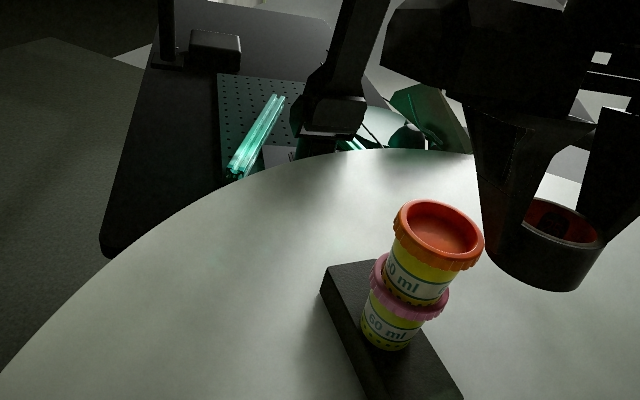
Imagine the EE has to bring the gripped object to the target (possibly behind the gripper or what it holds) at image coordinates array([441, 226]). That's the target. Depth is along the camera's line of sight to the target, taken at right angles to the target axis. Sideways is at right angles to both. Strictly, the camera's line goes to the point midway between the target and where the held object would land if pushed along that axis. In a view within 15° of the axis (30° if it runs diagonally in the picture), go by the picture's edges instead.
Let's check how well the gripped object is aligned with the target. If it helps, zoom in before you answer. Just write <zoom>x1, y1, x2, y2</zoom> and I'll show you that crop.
<zoom>250, 10, 640, 400</zoom>
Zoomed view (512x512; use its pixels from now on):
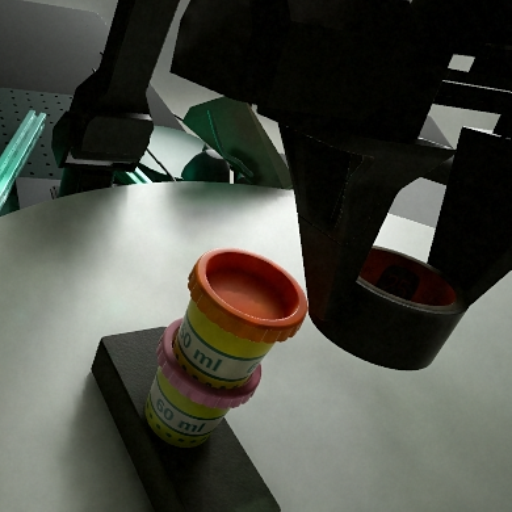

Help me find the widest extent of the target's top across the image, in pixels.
122 px

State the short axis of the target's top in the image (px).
67 px

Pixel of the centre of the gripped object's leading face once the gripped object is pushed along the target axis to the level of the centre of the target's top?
[356, 343]

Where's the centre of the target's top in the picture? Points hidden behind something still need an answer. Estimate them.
[251, 283]

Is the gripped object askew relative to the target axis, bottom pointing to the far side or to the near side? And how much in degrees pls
near side, 6°

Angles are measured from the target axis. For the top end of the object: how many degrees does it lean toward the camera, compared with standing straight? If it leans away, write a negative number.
-6°

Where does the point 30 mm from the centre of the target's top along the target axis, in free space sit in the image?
[282, 228]

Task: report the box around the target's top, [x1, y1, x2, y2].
[196, 246, 308, 328]

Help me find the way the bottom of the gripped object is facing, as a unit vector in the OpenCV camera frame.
[-0.17, 0.86, 0.49]

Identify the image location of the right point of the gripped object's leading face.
[434, 359]

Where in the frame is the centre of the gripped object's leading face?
[367, 329]

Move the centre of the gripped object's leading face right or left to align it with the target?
left

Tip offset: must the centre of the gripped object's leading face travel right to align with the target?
no

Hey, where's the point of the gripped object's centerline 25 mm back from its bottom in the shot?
[397, 275]

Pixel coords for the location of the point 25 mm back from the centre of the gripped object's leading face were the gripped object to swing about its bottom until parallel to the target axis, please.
[405, 282]

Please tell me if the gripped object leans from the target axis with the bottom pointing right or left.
right

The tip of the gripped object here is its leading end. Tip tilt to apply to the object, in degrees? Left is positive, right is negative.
+7°
